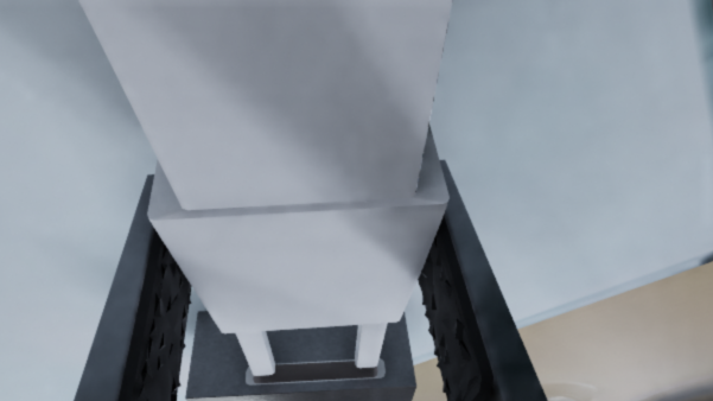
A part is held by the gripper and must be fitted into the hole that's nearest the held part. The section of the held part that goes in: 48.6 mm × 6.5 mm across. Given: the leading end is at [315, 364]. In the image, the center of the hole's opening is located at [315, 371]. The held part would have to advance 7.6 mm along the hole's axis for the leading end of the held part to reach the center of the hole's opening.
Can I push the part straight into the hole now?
Not yet. Tilt the part's rear end 4 deg away from the viewer, pivoting on its leading end. Then guide it straight in.
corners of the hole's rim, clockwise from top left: [253, 365], [376, 359], [378, 377], [252, 383]
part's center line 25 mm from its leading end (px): [312, 339]
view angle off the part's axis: 19 deg
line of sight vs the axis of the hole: 22 deg
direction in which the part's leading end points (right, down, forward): [0.02, 0.53, 0.84]
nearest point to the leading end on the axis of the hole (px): [314, 363]
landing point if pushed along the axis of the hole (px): [316, 371]
